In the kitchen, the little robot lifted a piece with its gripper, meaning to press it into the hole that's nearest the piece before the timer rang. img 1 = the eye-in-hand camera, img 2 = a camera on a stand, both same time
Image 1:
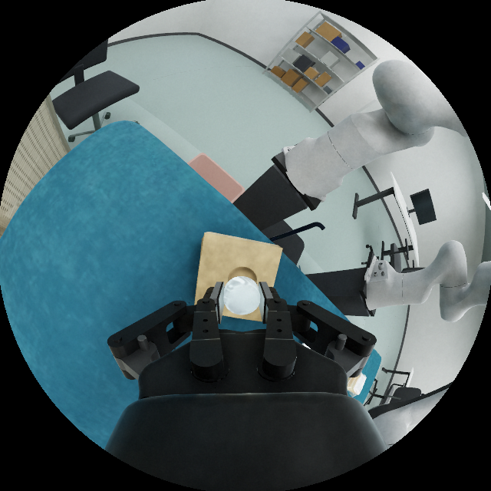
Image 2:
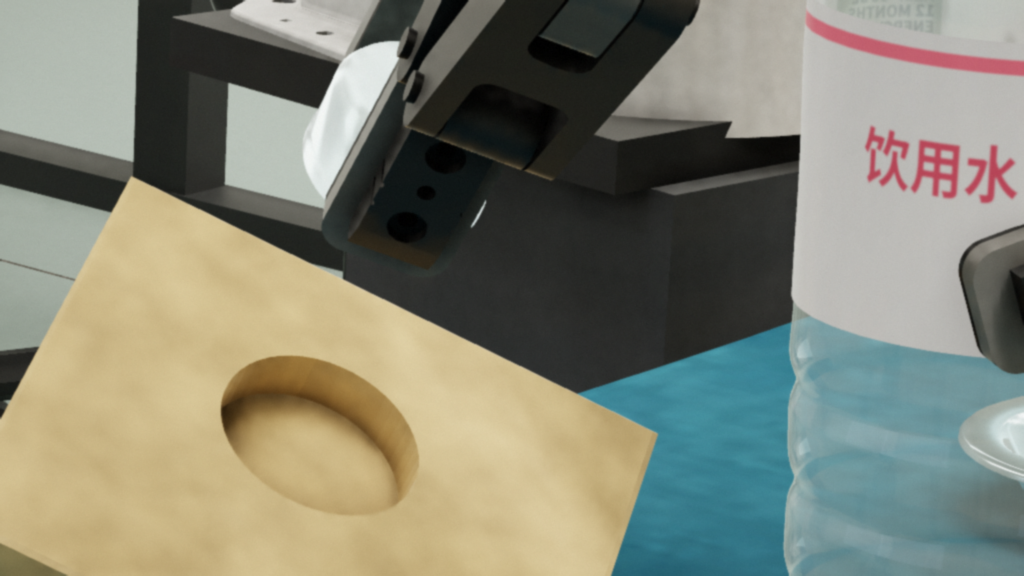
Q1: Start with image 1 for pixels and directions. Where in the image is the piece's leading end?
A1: x=241, y=292
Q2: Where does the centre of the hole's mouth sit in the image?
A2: x=242, y=280
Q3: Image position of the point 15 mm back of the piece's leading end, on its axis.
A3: x=241, y=299
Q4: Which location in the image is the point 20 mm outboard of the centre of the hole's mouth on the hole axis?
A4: x=242, y=286
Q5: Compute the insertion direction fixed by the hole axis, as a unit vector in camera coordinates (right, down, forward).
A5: [-0.02, -0.14, 0.99]
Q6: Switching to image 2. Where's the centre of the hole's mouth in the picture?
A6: x=320, y=434
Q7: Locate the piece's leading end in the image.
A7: x=390, y=176
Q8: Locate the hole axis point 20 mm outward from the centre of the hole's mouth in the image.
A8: x=361, y=358
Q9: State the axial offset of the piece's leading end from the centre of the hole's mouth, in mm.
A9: 61.2 mm
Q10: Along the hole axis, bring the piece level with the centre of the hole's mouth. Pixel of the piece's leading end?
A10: x=265, y=420
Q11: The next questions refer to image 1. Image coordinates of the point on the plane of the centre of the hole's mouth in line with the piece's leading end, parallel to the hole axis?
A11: x=241, y=272
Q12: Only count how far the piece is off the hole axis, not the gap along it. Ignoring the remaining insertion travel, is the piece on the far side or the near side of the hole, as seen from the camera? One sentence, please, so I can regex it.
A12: It is on the near side.
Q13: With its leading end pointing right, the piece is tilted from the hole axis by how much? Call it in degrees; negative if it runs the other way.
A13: 0
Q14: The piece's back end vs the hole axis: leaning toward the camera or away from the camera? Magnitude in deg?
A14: 0 degrees
